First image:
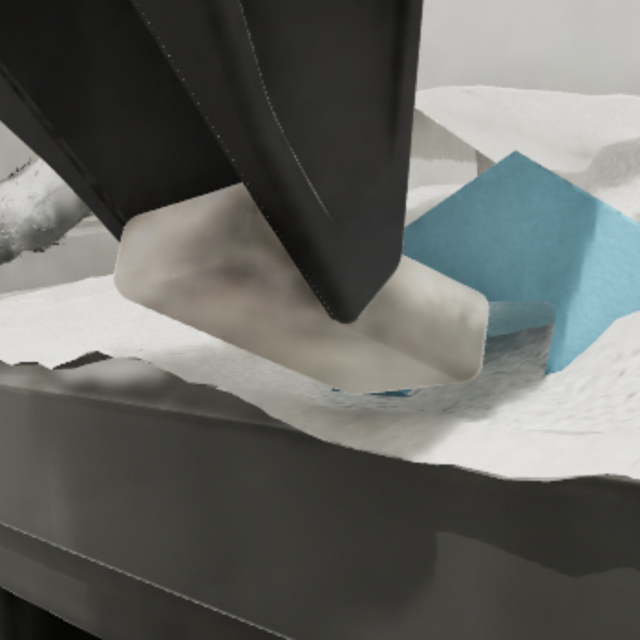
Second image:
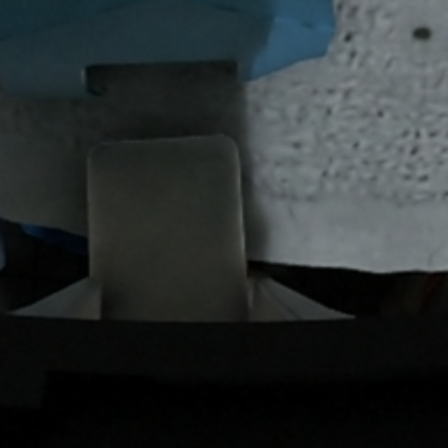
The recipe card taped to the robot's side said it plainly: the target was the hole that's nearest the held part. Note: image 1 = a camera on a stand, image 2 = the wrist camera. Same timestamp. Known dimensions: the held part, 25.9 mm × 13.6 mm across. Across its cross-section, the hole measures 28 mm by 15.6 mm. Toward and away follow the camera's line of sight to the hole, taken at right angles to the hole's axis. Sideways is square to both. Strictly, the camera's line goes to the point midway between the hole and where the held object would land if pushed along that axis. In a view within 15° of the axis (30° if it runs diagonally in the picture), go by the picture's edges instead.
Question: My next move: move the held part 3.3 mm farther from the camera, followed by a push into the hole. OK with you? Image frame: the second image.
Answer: No. That move goes the wrong way. Turn the held part 7° clockwise, as seen from its back end. Shift the held part 3.3 mm closer to the camera. Then guide it straight in.
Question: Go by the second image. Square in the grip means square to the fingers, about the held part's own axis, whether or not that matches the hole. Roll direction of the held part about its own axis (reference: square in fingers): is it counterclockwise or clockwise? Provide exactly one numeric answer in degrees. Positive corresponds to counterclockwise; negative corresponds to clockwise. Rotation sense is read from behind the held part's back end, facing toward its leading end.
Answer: 7
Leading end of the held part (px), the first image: (423, 349)
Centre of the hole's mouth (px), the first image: (472, 349)
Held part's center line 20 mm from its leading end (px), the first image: (332, 307)
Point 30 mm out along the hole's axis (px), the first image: (345, 286)
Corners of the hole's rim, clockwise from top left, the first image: (413, 303), (559, 300), (539, 402), (394, 394)
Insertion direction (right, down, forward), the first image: [0.68, 0.24, 0.69]
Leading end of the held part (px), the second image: (164, 145)
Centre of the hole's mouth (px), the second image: (161, 79)
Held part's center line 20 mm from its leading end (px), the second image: (169, 255)
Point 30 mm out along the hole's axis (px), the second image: (168, 242)
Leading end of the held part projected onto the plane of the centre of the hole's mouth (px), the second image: (161, 85)
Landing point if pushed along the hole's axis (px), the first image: (469, 370)
